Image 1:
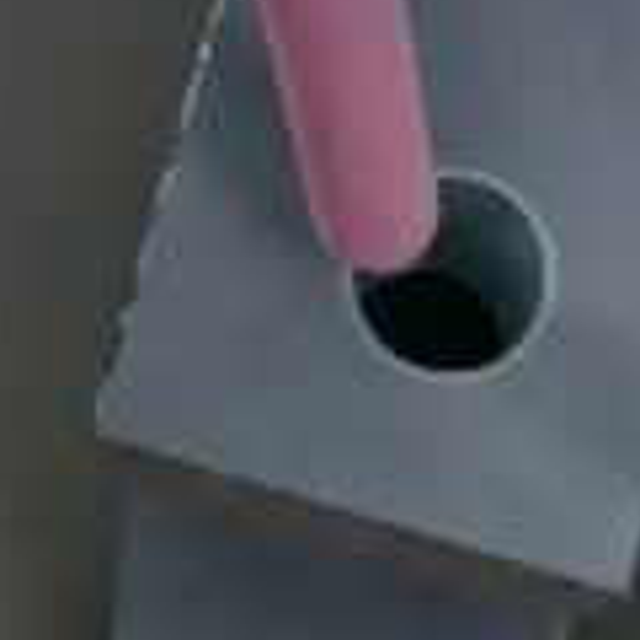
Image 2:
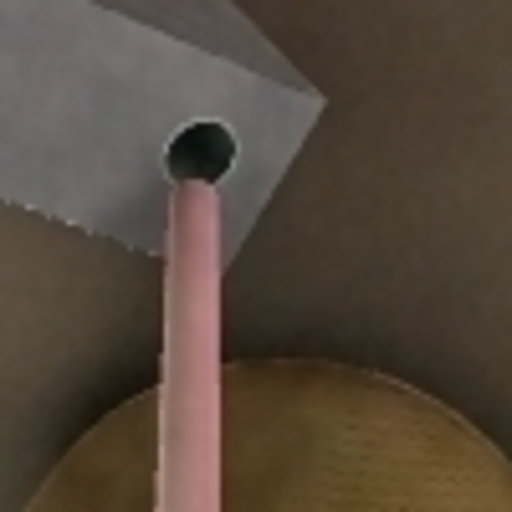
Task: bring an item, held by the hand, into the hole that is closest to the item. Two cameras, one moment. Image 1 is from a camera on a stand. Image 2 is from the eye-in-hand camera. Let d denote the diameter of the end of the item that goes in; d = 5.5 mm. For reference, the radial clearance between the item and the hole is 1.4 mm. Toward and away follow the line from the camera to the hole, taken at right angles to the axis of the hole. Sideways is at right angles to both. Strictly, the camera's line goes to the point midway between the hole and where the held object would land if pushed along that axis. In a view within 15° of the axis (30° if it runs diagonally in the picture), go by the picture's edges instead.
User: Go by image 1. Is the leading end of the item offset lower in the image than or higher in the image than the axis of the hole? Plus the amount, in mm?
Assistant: Higher, 1.5 mm
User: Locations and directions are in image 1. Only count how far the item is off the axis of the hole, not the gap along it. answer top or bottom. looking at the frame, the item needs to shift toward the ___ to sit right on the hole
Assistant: bottom
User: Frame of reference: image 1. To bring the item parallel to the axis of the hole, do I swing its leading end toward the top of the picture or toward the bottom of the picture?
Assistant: Up
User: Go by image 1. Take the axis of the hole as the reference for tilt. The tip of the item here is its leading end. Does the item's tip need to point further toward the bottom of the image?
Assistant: No
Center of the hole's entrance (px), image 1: (449, 275)
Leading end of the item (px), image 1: (380, 230)
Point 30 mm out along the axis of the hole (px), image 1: (484, 182)
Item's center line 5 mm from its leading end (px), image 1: (368, 172)
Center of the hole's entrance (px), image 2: (200, 155)
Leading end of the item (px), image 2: (193, 193)
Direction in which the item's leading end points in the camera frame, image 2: [-0.06, -0.46, 0.89]
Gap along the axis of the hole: 3.5 mm
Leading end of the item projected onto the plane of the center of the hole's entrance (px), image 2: (181, 179)
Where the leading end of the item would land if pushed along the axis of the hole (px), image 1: (378, 240)
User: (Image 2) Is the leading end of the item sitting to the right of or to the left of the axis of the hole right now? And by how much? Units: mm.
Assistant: Left, 3.3 mm
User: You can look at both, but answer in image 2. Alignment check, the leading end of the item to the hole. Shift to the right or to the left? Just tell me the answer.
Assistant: Right
